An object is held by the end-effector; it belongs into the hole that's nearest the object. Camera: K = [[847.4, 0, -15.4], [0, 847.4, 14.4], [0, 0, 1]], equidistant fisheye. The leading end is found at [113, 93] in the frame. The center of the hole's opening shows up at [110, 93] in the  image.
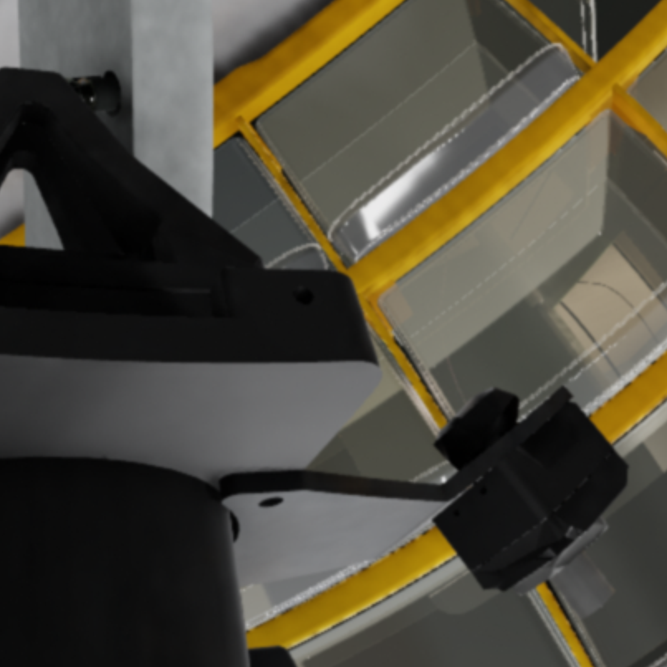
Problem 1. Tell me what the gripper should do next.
Shift the object 2.4 mm further from the camera. Then guide it straight in.
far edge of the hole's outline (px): [101, 94]
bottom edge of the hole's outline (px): [113, 117]
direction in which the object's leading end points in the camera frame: [0.96, -0.06, 0.27]
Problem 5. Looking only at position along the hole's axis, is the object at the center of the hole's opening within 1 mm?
yes
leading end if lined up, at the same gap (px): [108, 93]
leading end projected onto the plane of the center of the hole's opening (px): [115, 93]
